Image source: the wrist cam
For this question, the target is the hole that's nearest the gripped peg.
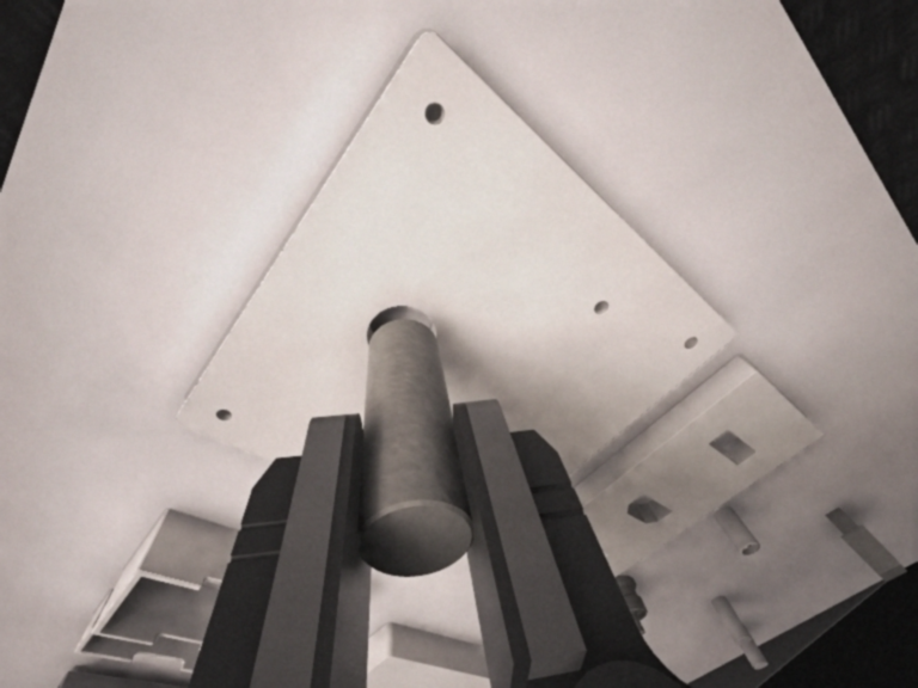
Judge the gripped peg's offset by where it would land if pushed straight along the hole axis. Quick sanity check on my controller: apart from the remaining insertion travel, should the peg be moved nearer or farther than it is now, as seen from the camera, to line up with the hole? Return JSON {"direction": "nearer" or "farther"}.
{"direction": "farther"}
